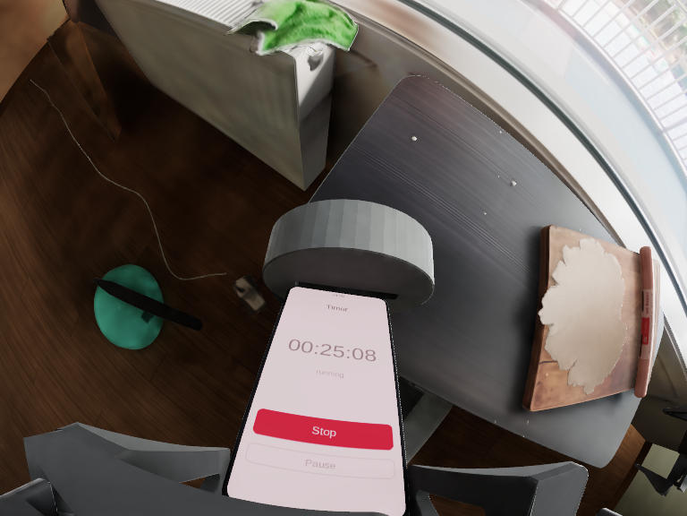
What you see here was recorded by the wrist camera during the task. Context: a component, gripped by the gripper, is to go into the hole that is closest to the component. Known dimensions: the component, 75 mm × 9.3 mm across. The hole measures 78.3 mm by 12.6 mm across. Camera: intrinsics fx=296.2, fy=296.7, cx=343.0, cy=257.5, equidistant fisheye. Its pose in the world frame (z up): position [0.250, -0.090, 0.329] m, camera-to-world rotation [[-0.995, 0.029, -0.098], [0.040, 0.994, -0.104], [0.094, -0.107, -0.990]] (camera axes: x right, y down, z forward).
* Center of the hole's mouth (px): [347, 291]
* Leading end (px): [337, 295]
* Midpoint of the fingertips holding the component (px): [318, 475]
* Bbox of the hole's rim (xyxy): [295, 281, 399, 299]
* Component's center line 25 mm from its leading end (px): [335, 316]
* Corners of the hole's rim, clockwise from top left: [295, 281], [399, 294], [395, 299], [295, 287]
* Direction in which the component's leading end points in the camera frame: [0.04, -0.45, 0.89]
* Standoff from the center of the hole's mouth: 4 mm
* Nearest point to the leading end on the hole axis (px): [346, 295]
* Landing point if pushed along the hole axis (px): [338, 291]

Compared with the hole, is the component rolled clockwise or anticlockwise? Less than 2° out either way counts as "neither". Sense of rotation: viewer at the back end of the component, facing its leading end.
neither

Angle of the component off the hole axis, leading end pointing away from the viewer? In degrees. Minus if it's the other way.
+35.3

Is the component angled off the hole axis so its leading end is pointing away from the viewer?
Yes

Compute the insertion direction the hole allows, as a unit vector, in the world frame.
[-0.16, -0.92, -0.36]

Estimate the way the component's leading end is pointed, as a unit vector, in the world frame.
[-0.14, -0.54, -0.83]

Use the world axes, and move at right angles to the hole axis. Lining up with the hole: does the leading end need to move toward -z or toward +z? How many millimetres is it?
2 mm +z

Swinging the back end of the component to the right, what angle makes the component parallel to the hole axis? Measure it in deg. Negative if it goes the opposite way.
-0.5

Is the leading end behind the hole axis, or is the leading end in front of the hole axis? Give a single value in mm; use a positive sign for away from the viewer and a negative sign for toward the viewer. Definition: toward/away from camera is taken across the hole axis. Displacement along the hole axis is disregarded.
+2

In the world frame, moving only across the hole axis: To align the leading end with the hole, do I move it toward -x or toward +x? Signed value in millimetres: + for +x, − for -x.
-6

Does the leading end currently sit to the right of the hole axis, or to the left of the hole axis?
Left

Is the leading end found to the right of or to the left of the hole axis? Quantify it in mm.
7 mm left

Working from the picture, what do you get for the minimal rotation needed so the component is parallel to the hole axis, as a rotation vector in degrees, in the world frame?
[-35, 5, 3]
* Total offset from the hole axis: 7 mm
